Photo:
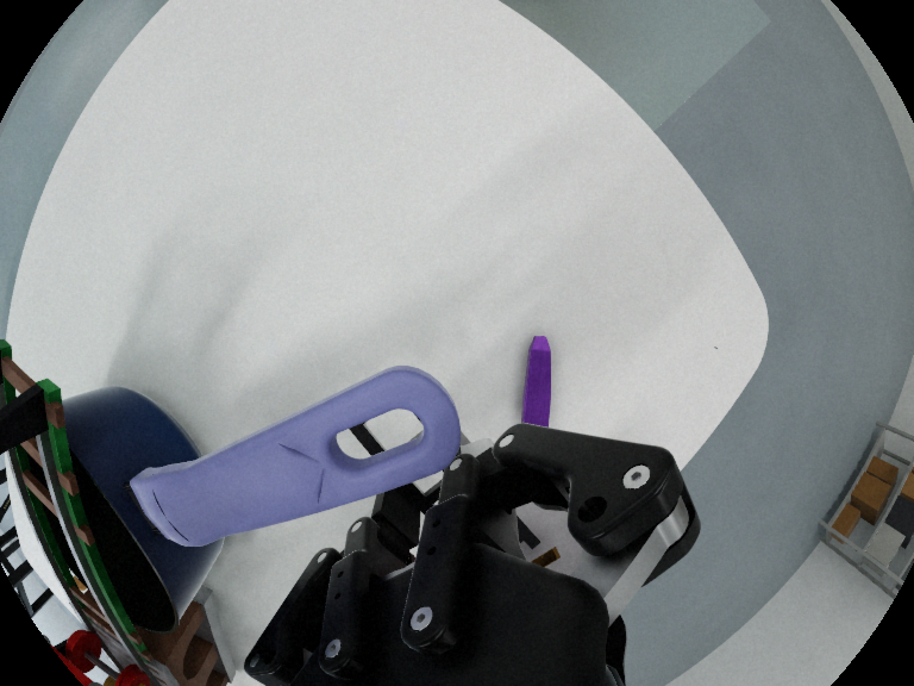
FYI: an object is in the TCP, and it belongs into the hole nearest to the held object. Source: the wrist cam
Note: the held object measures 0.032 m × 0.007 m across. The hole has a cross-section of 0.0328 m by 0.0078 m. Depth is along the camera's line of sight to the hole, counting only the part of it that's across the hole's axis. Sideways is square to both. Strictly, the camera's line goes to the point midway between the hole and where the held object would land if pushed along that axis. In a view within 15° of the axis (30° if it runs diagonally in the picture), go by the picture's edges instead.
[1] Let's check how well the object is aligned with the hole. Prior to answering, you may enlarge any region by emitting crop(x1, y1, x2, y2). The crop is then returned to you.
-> crop(300, 370, 610, 680)
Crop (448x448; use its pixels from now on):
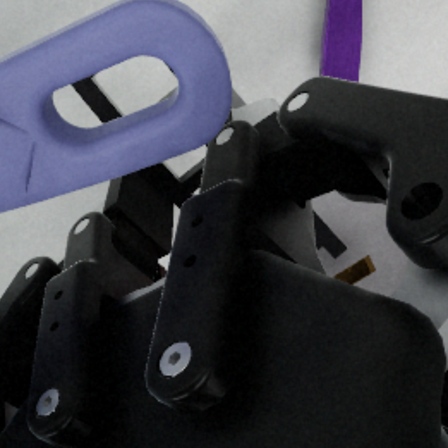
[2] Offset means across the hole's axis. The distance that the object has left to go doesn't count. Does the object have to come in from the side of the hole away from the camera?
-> Yes
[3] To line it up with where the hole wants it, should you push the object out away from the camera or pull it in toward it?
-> Pull in
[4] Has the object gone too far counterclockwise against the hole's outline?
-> Yes
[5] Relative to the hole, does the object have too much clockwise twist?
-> No.
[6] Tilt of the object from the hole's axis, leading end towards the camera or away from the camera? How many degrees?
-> 5° towards
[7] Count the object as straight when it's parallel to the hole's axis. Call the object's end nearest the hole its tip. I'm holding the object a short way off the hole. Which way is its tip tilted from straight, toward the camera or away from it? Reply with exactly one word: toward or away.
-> toward
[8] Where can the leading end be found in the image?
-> [310, 273]
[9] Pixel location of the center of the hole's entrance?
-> [328, 289]
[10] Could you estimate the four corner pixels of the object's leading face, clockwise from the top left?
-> [273, 295], [340, 240], [348, 248], [278, 305]
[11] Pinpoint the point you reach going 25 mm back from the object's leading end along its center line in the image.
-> [270, 232]
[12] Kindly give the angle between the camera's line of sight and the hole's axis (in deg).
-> 44
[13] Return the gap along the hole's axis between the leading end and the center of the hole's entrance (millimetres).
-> 5.8
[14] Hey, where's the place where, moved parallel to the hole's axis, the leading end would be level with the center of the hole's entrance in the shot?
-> [318, 280]
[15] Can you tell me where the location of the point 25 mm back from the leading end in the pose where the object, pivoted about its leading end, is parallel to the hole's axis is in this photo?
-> [271, 237]
